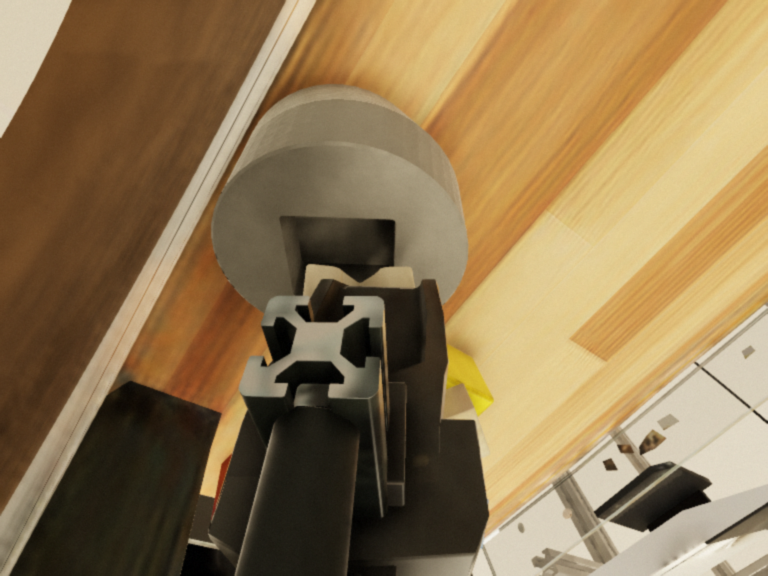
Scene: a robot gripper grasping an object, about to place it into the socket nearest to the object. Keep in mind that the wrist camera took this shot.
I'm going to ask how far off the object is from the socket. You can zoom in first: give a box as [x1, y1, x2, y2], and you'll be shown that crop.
[270, 130, 530, 390]
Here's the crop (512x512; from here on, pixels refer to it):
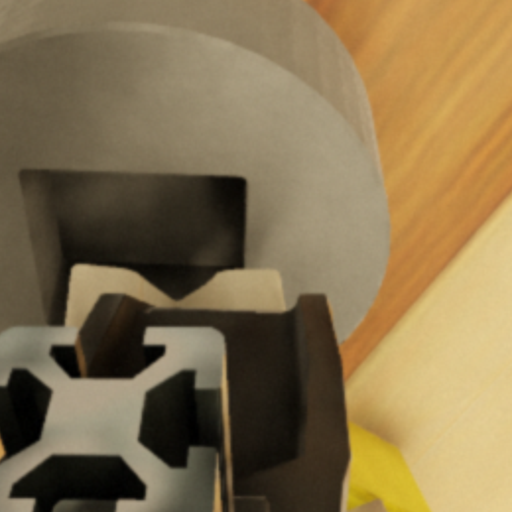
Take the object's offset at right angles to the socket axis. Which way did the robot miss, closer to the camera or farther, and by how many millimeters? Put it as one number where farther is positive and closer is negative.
+2.6 mm
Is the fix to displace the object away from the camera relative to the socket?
No
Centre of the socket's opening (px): (139, 258)
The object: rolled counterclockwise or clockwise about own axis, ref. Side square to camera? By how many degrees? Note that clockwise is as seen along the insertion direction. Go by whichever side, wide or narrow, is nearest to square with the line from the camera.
4° clockwise
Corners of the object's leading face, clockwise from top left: (71, 262), (282, 267), (259, 405), (77, 404)
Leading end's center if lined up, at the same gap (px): (130, 320)
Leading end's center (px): (173, 340)
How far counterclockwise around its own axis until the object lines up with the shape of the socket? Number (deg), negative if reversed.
3
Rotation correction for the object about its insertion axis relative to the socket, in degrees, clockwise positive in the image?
-3
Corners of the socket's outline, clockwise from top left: (17, 168), (250, 176), (241, 334), (45, 327)
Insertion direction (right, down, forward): [0.02, -0.71, 0.70]
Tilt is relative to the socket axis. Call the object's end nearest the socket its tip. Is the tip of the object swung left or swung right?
It's swung left.
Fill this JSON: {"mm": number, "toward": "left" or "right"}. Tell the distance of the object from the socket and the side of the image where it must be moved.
{"mm": 5.7, "toward": "left"}
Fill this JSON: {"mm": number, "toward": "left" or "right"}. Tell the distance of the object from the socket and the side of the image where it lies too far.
{"mm": 5.7, "toward": "right"}
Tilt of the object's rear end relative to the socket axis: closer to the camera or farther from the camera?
Closer
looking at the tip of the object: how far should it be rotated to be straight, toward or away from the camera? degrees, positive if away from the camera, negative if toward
-4°
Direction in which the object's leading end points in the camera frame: [-0.06, -0.67, 0.74]
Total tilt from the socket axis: 6°
